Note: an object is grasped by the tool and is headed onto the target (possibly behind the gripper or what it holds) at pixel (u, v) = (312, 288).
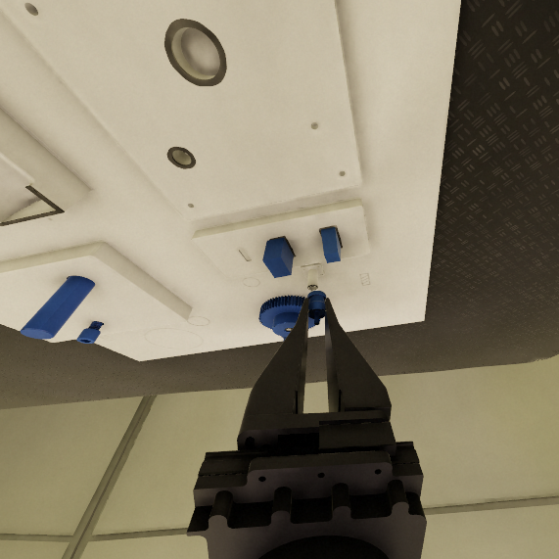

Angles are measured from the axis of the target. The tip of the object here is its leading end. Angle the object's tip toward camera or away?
toward

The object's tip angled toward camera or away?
away

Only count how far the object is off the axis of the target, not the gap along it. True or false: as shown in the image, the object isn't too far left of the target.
True

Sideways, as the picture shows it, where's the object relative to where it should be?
Too far right

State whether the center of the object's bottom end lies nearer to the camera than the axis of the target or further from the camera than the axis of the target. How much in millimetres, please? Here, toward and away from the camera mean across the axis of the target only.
nearer, 2.4 mm

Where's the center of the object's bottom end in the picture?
(316, 296)

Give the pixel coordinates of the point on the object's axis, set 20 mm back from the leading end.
(316, 321)

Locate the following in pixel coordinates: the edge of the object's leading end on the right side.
(326, 295)

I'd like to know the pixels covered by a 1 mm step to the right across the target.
1.2

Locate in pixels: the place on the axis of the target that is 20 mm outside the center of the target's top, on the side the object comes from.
(312, 312)

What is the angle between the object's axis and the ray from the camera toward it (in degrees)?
55 degrees

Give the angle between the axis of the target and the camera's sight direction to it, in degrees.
60 degrees

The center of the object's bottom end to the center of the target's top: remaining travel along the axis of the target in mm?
8.2 mm

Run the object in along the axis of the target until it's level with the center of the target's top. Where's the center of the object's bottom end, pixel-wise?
(316, 286)

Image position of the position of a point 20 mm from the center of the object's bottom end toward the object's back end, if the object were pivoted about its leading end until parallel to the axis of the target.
(317, 322)
